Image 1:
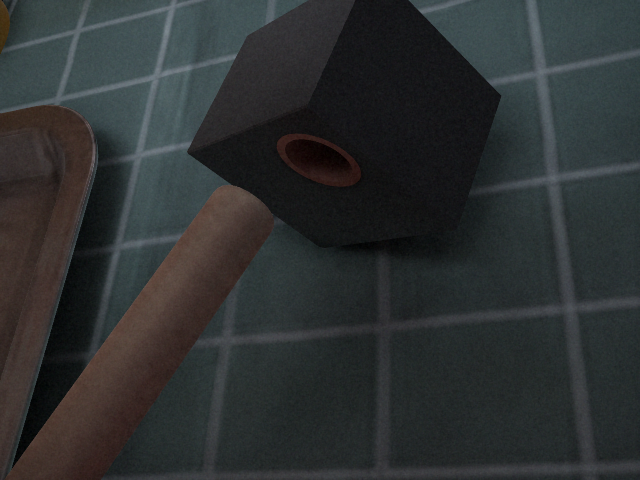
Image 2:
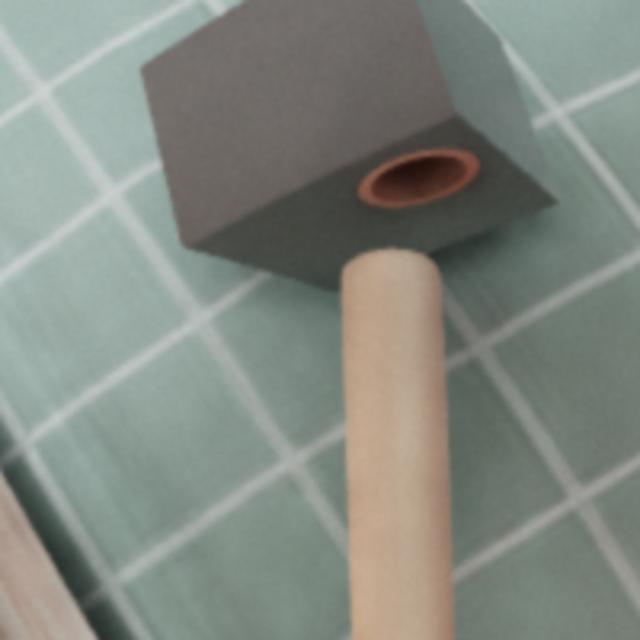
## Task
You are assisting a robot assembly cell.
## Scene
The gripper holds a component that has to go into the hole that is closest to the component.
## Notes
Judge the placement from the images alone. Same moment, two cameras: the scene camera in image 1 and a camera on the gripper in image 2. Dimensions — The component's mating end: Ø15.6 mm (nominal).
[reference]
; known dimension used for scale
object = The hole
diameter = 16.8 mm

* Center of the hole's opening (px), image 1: [318, 161]
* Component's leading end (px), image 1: [250, 200]
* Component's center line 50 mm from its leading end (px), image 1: [116, 391]
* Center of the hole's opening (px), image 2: [419, 179]
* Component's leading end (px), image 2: [390, 260]
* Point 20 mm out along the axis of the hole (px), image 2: [450, 283]
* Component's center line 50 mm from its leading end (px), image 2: [401, 569]
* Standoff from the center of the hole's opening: 15.6 mm
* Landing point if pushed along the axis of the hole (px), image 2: [365, 177]
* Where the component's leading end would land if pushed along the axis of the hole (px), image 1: [277, 144]
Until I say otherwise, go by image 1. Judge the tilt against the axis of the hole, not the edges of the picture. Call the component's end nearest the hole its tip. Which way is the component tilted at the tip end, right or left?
Right
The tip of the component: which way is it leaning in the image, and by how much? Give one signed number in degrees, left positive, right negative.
-10°
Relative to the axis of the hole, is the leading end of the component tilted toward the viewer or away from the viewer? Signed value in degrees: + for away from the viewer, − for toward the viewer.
-7
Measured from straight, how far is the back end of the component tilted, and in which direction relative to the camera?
7°, away from the camera
